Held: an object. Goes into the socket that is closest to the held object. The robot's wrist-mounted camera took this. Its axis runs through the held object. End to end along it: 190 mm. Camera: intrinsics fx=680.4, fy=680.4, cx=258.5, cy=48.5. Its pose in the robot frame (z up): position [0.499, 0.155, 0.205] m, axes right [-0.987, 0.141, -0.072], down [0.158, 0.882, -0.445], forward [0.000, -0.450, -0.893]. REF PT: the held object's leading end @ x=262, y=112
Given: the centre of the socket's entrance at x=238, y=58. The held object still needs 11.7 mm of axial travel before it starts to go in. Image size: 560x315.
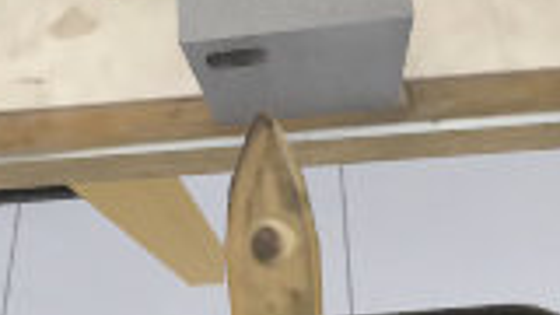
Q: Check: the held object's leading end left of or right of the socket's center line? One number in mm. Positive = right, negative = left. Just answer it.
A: 5
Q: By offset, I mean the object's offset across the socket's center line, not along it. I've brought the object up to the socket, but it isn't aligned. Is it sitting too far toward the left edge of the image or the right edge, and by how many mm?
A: The right edge, 5 mm
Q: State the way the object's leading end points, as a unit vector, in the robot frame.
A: [-0.07, -0.99, 0.07]
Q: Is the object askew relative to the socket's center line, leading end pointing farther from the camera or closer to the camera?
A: closer
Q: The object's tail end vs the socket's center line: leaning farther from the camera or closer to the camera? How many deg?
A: 4° farther
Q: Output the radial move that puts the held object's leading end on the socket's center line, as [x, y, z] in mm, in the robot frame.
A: [4.6, -0.3, 9.1]
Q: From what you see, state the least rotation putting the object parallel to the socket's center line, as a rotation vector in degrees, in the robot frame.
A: [4, 0, 1]
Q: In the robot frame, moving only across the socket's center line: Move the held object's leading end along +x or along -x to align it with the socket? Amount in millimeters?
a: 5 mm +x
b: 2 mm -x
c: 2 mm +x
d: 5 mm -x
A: a
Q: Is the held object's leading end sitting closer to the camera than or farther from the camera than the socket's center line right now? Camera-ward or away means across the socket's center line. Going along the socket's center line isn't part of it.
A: farther
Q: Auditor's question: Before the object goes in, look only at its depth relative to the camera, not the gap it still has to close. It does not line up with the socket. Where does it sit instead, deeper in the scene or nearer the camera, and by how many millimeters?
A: Deeper in the scene, 9 mm
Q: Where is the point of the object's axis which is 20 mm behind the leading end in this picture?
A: x=268, y=190
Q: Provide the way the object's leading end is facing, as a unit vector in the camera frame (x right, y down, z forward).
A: [-0.07, -0.92, 0.38]
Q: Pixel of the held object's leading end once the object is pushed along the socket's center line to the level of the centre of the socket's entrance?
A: x=259, y=71
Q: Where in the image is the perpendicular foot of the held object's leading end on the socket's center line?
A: x=241, y=101
